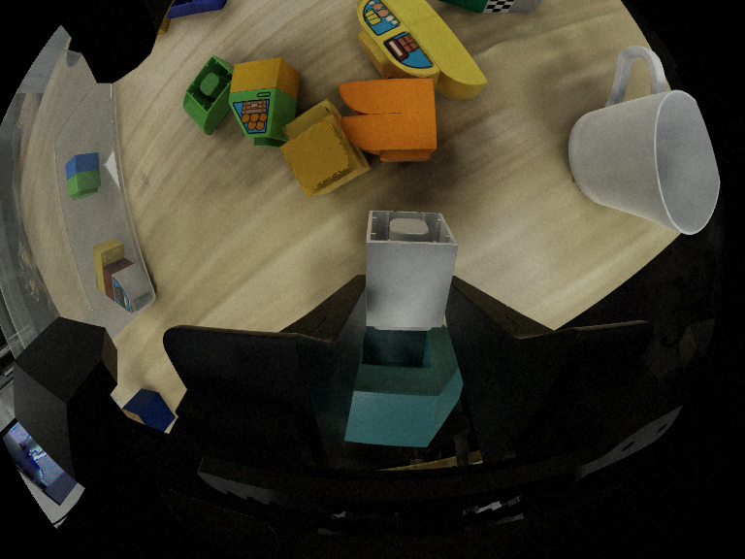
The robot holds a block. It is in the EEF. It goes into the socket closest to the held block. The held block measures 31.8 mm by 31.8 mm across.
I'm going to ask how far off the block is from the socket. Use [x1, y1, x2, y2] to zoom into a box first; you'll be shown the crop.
[230, 180, 470, 420]
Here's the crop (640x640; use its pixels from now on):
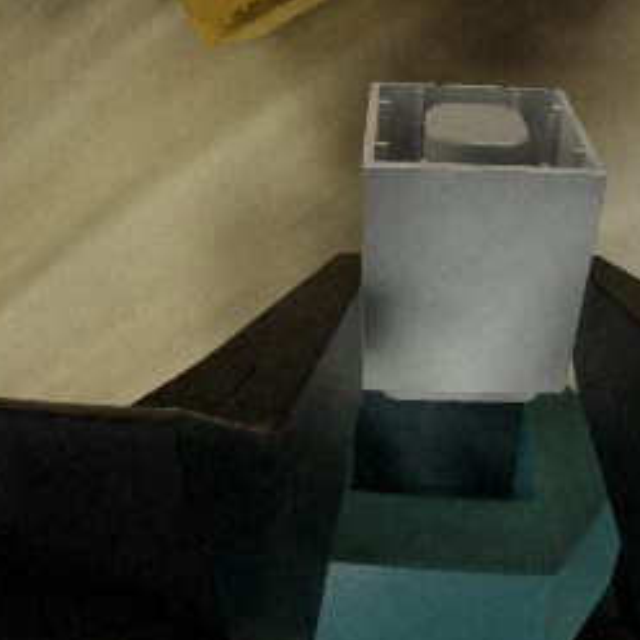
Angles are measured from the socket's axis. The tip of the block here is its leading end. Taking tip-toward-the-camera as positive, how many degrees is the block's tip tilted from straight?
-12 degrees
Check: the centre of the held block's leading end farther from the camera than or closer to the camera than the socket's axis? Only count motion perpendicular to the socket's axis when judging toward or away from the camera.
Farther
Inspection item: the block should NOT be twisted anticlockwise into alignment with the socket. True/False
True
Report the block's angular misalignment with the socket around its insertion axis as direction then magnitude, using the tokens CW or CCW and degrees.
CCW 5
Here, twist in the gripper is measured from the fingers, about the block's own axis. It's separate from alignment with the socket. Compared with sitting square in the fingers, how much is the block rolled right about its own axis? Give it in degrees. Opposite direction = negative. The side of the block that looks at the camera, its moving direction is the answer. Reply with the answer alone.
-1
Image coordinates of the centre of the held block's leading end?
(457, 350)
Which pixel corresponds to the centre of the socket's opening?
(434, 435)
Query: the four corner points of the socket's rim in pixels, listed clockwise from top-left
(352, 381), (525, 391), (536, 501), (320, 487)
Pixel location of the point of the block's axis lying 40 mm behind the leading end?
(475, 140)
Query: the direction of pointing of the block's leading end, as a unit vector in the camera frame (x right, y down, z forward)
[-0.01, 0.83, 0.56]
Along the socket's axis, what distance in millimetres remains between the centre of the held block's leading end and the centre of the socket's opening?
16 mm
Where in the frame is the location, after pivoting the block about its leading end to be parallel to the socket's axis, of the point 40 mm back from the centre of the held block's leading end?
(468, 123)
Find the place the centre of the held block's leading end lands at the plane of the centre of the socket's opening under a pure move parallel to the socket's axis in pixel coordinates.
(452, 425)
